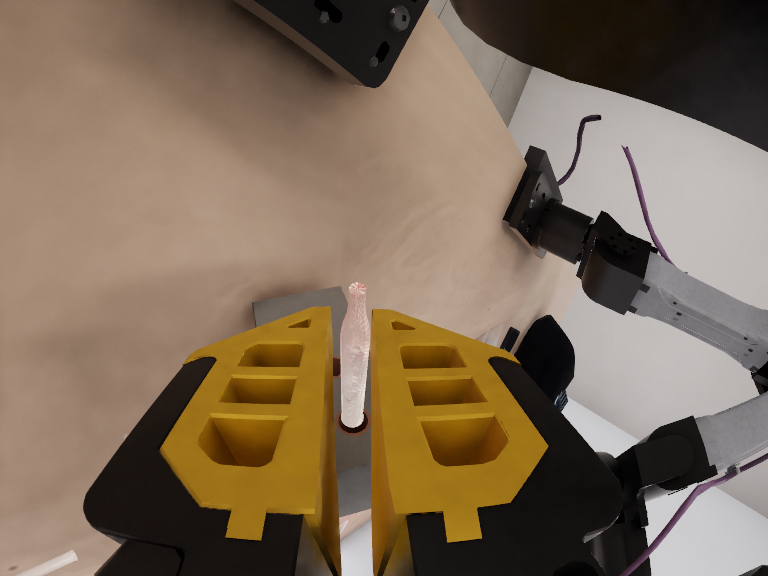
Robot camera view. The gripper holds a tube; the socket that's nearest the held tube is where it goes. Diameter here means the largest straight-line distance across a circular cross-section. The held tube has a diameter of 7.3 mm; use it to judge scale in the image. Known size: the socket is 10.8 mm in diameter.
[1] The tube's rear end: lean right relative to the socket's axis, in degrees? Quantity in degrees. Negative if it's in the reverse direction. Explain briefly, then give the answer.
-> Leading end at (352,417)
50 mm back along its center line: (356,326)
If it were straight, that would be at (350,300)
The difference has a component of 5.4 px right
At about 4.48 px/mm, that's 5.4 / 4.48 = 1.2 mm
Its rear end leans asin(1.2 / 50) = 1° that way, so its leading end points left
=> 1

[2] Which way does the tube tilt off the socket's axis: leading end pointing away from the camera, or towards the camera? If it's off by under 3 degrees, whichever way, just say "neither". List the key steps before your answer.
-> If it were straight, the tube would be seen about 32° from end-on
It's seen about 23° from end-on
Its rear end leans 32 - 23 = 9° towards the camera, so its leading end points away from the camera
=> away

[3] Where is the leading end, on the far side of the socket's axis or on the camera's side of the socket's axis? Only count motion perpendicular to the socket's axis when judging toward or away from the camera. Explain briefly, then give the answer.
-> Leading end at (352,417), socket at (353,420)
Gap along the axis ≈ 14.6 mm
Pushed straight in, it lands at (352,438)
Its miss has a component of 18.1 px towards the camera
Scale that way ≈ 2.35 px/mm
Offset = 18.1 / 2.35 = 7.7 mm
=> camera's side
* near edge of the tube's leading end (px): (352,427)
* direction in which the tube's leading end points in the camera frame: [-0.09, 0.67, 0.74]
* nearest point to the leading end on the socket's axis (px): (352,398)
